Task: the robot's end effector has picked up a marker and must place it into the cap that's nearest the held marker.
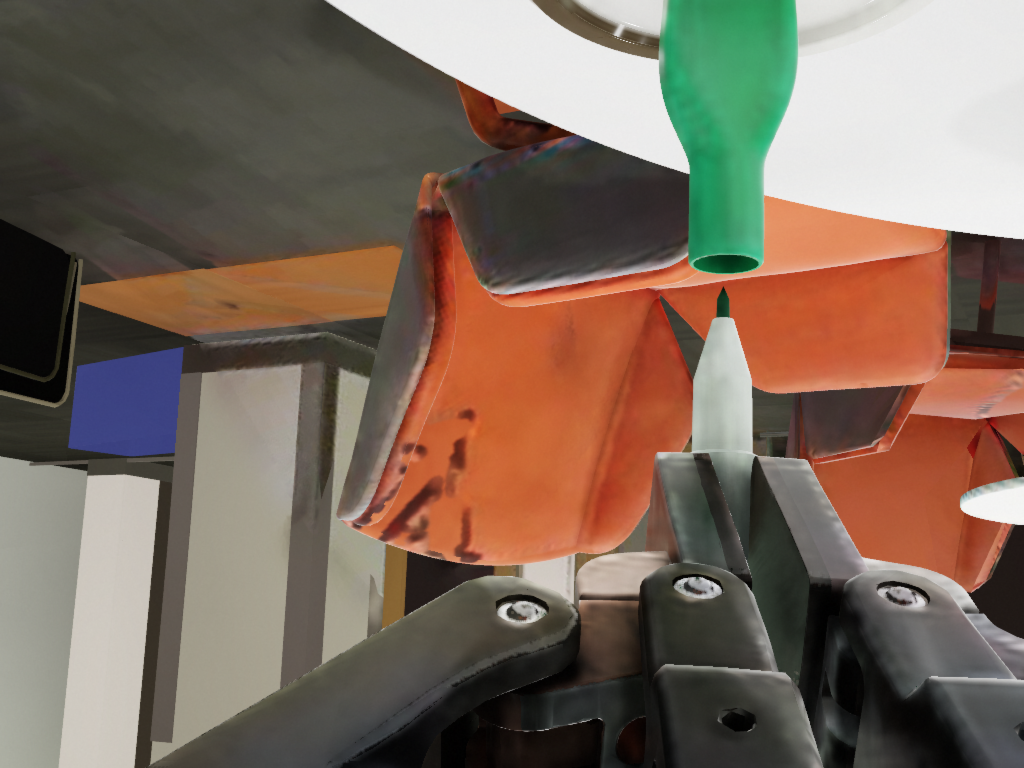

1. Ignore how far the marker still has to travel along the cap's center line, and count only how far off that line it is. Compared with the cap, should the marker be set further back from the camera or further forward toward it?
Further forward
